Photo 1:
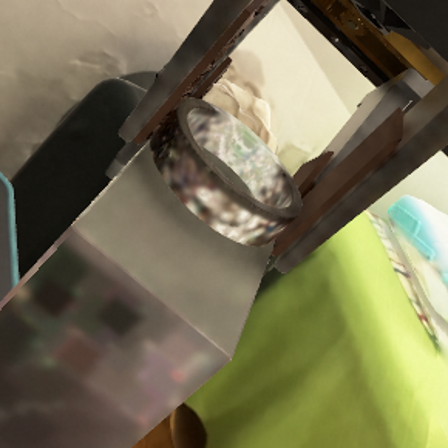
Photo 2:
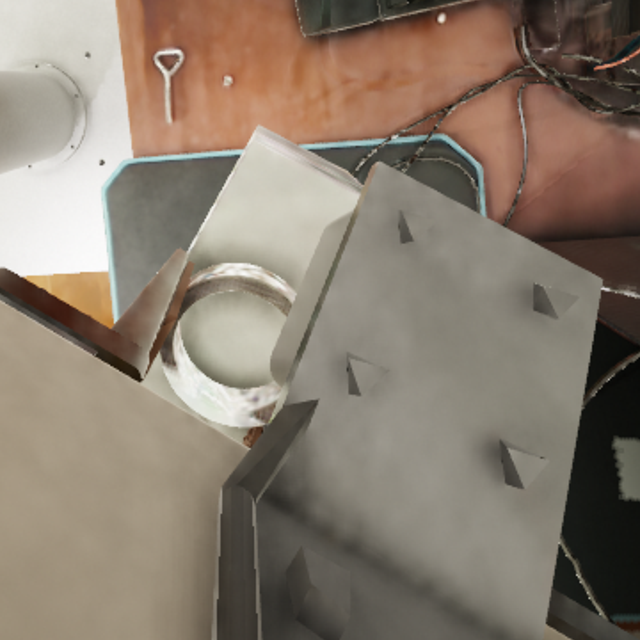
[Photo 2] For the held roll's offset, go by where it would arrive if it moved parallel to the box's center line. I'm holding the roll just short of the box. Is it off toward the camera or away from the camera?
It's off away from the camera.
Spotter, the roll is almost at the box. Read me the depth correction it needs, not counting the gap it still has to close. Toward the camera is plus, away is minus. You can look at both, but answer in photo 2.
+6.3 mm
